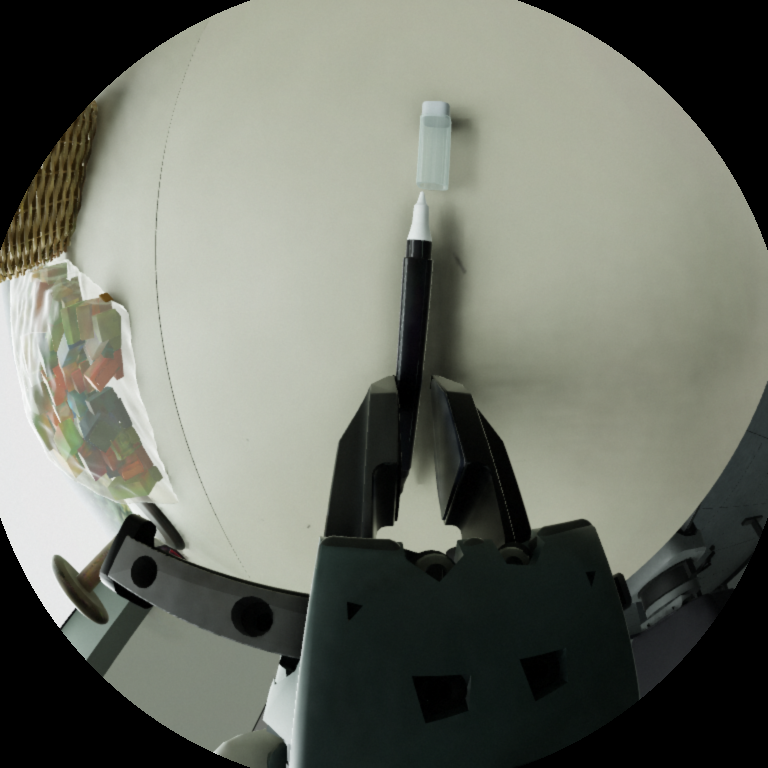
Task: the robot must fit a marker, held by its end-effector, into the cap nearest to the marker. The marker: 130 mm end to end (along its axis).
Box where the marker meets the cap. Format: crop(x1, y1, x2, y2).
crop(350, 170, 460, 280)
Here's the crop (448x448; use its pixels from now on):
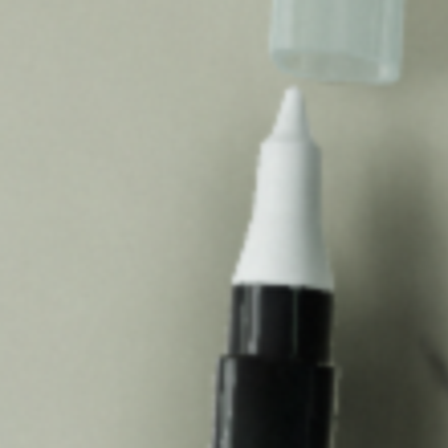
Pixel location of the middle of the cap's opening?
(335, 66)
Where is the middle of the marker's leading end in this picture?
(294, 86)
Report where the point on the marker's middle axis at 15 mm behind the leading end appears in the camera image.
(285, 260)
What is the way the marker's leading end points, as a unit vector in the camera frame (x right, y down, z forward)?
[0.05, -0.91, -0.42]
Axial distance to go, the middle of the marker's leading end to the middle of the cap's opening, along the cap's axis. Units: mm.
2.7 mm
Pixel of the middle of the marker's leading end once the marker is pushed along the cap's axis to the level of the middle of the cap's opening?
(296, 56)
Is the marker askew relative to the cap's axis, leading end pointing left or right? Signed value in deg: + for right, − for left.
-1
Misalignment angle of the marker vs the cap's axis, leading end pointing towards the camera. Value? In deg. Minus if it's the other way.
-1
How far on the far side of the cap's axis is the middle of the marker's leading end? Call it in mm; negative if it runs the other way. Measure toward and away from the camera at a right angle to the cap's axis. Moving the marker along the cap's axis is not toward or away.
-2.2
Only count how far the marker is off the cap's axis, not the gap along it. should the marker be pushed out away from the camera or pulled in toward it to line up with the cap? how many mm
pushed out away from the camera, 2.2 mm
